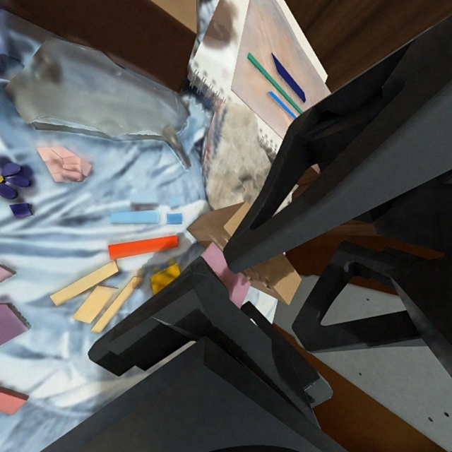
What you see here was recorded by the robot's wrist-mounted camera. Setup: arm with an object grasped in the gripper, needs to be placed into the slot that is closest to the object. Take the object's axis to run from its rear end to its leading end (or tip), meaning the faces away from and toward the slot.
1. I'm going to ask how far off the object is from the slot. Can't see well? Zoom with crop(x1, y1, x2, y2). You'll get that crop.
crop(210, 210, 310, 310)
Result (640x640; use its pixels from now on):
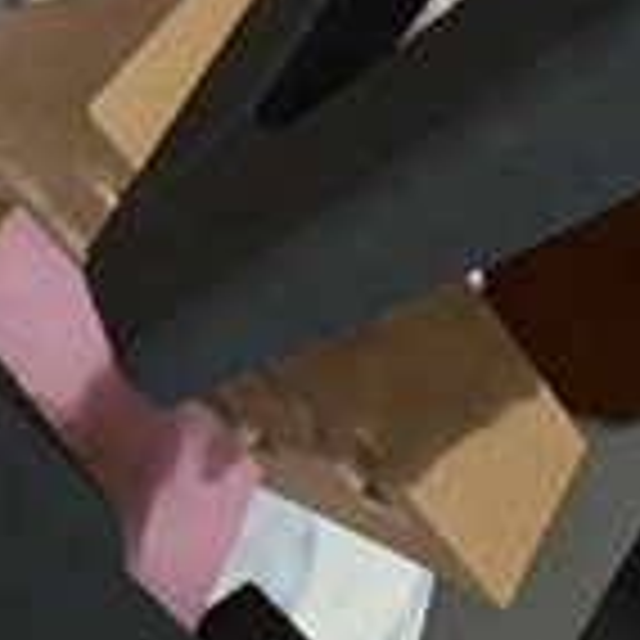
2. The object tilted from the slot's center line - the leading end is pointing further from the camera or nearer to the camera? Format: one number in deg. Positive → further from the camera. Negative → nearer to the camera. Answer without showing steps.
14
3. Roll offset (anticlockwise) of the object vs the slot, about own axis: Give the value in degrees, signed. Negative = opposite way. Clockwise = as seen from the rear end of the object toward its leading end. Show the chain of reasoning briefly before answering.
Across its leading end, its midline runs from [14, 207] to [256, 466]
Matched to the slot, that would run from [25, 204] to [244, 465]
So it's rolled about 5° anticlockwise
Answer: 5
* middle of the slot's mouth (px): [152, 326]
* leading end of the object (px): [141, 343]
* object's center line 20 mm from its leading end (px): [85, 439]
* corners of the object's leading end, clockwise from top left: [9, 209], [20, 205], [263, 466], [250, 466]
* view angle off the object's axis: 63 degrees
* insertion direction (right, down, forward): [0.61, -0.68, 0.40]
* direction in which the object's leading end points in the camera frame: [0.48, -0.62, 0.61]
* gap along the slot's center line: 3.1 mm
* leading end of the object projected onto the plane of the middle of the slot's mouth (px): [152, 329]
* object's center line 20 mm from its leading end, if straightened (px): [70, 437]
